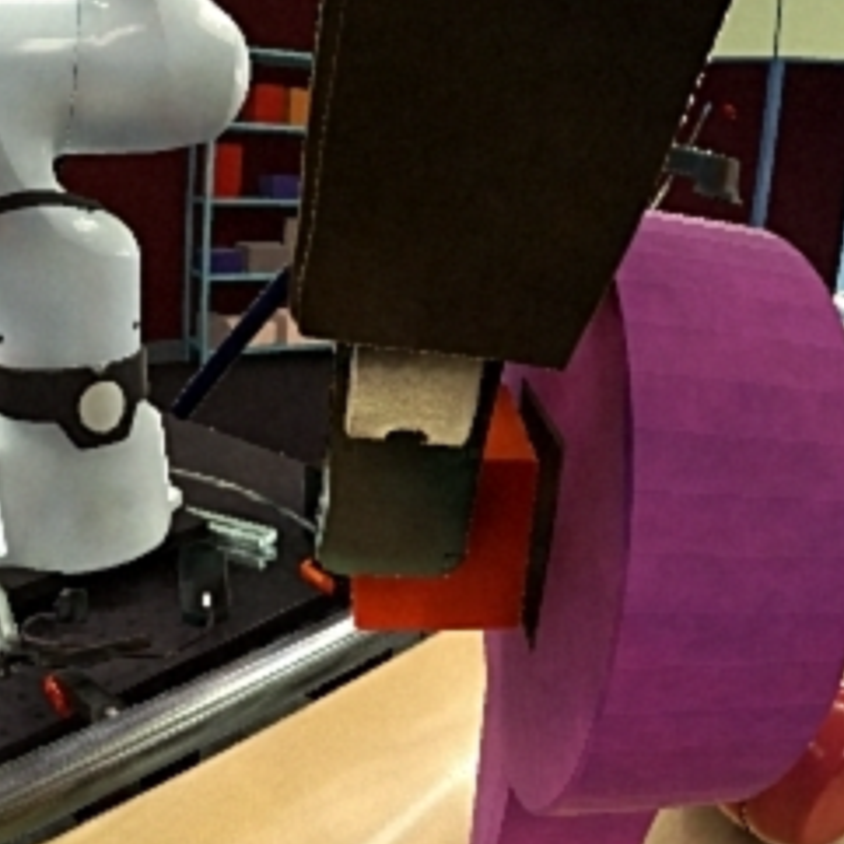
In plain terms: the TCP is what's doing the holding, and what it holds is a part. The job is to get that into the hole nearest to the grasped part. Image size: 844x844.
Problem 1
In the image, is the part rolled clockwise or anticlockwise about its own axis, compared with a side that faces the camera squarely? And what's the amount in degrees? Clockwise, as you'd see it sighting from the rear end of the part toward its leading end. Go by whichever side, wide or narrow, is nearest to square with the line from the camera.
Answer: 29 degrees clockwise
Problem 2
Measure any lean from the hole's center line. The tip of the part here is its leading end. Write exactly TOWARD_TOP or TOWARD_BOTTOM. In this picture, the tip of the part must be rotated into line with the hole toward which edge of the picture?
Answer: TOWARD_BOTTOM
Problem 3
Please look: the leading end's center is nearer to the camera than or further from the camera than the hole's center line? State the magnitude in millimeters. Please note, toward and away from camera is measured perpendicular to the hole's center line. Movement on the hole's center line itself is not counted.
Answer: Unclear from this view: somewhere between 11.0 mm nearer and 2.0 mm further. A closer look or another angle would help.
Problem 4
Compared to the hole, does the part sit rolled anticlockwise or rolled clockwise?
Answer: Clockwise
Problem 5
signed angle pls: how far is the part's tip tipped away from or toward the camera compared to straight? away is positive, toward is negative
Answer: -2°
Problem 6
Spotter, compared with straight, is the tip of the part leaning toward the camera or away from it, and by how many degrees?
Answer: Toward the camera, 2°
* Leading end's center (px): (515, 500)
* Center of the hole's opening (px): (527, 505)
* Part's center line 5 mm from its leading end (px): (486, 501)
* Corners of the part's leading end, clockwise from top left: (508, 381), (540, 460), (522, 631), (498, 529)
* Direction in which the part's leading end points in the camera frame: [0.99, 0.00, 0.11]
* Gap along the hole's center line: 2.5 mm
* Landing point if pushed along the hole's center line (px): (529, 501)
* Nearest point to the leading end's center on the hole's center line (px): (513, 505)
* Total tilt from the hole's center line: 3 degrees
